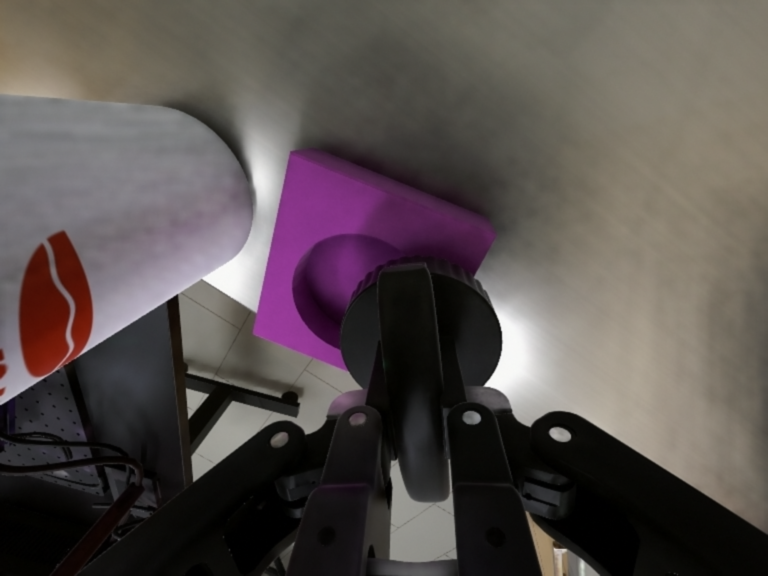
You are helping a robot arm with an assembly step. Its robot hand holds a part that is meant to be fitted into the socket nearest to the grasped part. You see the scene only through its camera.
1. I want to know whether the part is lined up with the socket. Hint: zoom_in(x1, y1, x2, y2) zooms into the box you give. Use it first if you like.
zoom_in(170, 110, 570, 510)
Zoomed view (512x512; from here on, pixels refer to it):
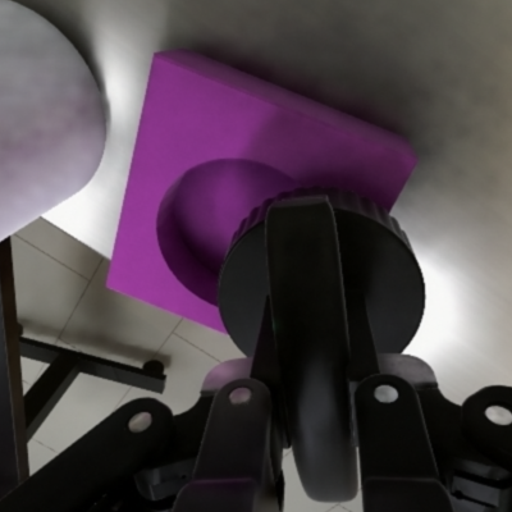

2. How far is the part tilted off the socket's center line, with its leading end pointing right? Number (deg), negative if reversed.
-3

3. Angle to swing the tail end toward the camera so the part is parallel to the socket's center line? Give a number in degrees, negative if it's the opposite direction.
-4

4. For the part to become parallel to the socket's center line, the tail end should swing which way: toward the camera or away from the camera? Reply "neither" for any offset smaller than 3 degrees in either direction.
away

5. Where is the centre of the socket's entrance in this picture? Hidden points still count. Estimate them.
(239, 242)

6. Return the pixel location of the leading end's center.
(318, 273)

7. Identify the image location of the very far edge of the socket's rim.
(223, 309)

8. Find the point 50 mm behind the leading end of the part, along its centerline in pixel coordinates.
(318, 364)

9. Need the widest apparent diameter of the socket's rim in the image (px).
175 px

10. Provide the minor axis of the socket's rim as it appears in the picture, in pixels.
149 px

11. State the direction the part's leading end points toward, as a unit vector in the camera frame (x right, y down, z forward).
[0.09, -0.38, 0.92]

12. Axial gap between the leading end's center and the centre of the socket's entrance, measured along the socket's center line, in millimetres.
10.8 mm

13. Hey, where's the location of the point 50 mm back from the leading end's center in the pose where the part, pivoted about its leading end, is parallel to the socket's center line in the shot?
(306, 370)
